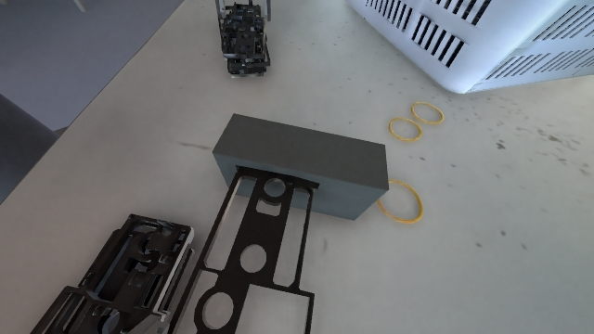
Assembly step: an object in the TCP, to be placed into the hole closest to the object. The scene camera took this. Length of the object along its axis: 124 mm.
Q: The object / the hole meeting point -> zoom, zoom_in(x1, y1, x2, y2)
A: zoom_in(130, 74, 390, 334)
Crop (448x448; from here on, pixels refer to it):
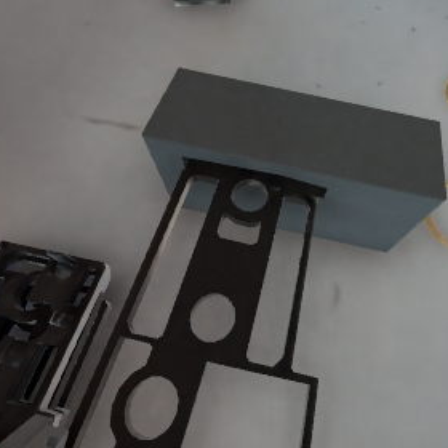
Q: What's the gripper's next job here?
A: It's lined up and straight, so guide it straight in.
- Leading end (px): [252, 178]
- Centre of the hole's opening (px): [254, 176]
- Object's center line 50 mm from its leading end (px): [190, 386]
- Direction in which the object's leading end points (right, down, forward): [0.19, -0.81, 0.55]
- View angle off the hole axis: 60.8°
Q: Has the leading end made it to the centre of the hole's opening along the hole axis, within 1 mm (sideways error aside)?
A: Yes
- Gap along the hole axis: 0.6 mm
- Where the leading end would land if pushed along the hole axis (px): [253, 176]
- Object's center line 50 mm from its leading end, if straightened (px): [191, 386]
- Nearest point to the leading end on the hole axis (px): [253, 178]
